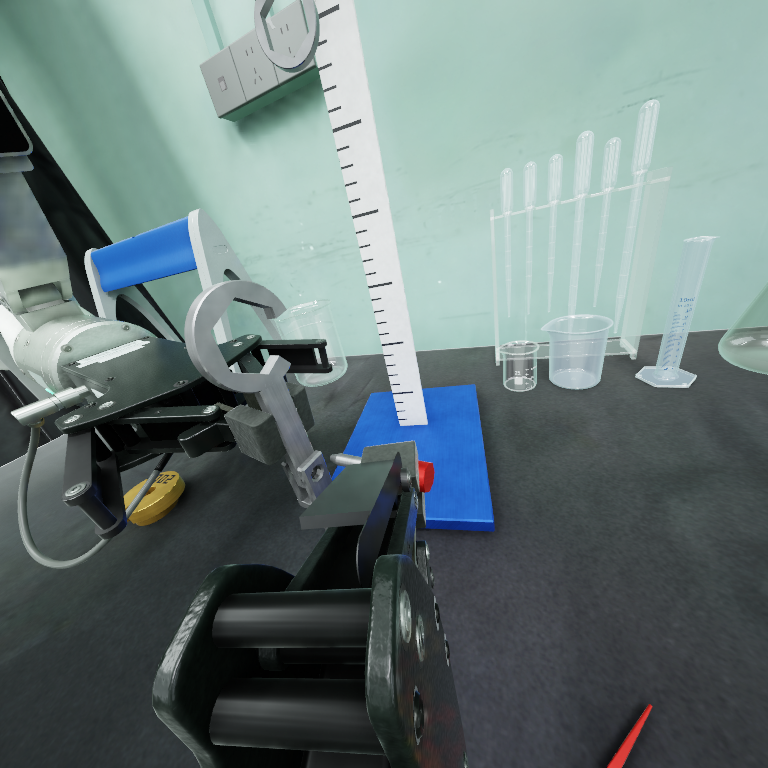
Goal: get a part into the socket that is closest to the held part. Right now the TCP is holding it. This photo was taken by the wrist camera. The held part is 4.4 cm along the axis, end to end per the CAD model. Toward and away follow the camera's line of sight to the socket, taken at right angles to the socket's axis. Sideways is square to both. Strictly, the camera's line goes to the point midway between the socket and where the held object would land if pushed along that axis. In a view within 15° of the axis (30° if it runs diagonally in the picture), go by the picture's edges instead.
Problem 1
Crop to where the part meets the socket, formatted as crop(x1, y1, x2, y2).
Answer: crop(280, 440, 380, 540)
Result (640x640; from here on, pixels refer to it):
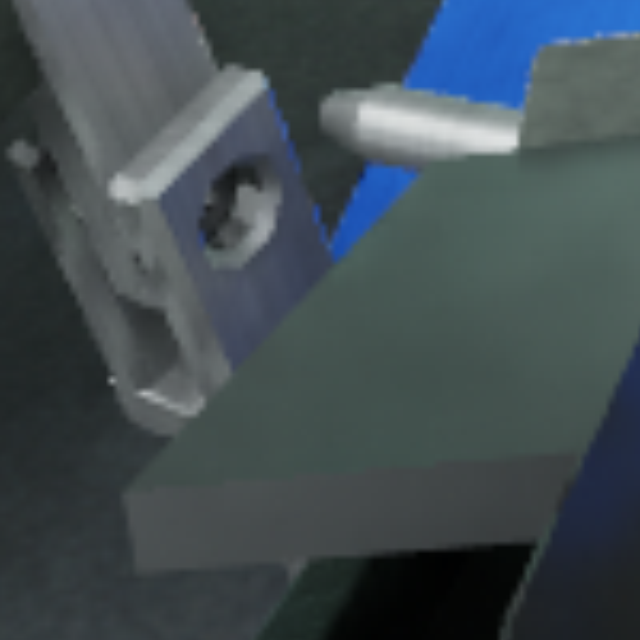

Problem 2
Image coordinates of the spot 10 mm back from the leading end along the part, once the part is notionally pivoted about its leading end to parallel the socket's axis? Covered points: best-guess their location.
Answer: [449, 149]

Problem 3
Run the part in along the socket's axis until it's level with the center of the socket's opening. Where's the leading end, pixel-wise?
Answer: [307, 106]

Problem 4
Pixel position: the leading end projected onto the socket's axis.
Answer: [262, 217]

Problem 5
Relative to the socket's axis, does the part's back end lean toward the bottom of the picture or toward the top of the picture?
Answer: Up

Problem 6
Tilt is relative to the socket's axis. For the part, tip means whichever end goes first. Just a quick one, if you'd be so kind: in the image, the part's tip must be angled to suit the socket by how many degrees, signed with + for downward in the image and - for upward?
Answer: -4°

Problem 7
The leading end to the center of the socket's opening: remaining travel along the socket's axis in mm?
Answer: 2.0 mm

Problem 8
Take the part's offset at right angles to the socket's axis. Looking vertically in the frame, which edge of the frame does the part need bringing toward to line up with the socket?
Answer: The bottom edge

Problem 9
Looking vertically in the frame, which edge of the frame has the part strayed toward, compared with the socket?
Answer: The top edge

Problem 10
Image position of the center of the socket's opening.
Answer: [240, 209]

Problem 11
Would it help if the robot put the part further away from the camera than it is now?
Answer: No

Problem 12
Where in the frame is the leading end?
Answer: [329, 113]
